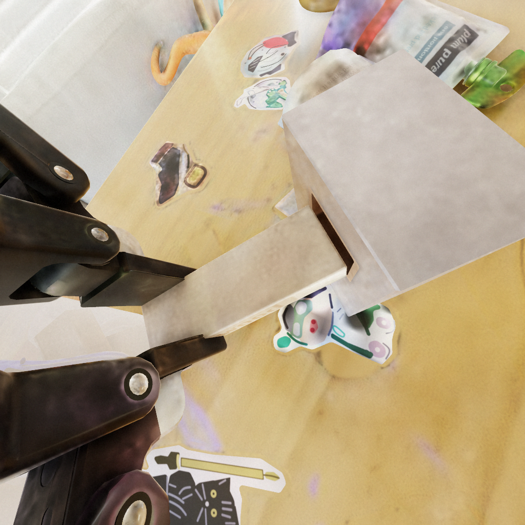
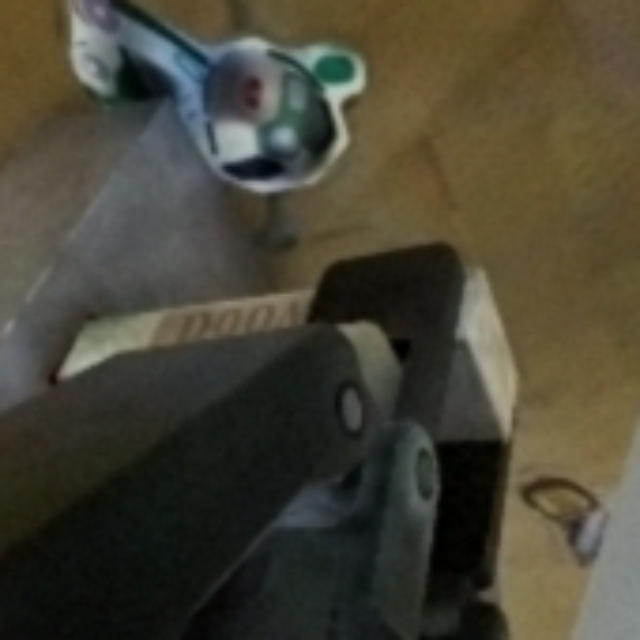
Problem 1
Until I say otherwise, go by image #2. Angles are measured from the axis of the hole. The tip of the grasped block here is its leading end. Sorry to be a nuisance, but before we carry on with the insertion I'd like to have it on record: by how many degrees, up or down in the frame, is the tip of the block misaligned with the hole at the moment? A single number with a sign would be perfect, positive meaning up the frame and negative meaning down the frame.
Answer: -5.8°

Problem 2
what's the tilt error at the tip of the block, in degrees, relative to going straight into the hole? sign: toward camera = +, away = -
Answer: +3.8°

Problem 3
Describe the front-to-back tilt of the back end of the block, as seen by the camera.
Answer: Leaning away from the camera

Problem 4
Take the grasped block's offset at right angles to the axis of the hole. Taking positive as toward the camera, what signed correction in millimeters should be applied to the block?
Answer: -2.5 mm

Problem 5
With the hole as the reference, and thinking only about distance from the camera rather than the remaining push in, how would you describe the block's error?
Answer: Closer to the camera than the target
